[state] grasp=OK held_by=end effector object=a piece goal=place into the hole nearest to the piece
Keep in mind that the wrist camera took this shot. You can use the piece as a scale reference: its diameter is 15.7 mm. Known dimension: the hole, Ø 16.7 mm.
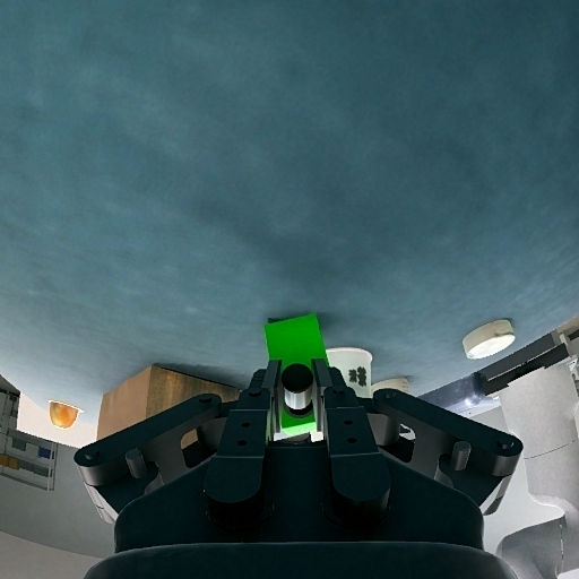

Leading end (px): [297, 396]
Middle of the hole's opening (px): [299, 401]
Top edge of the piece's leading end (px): [297, 382]
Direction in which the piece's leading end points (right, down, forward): [0.03, 0.57, 0.82]

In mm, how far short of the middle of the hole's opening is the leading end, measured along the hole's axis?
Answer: Hard to tell when looking along the axis: probably 5 to 25 mm. A look from the side would help.
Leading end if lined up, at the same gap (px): [298, 397]
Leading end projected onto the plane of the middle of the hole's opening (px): [299, 400]

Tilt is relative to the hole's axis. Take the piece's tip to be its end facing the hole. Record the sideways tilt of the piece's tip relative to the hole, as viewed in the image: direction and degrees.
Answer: Left, 4.5°
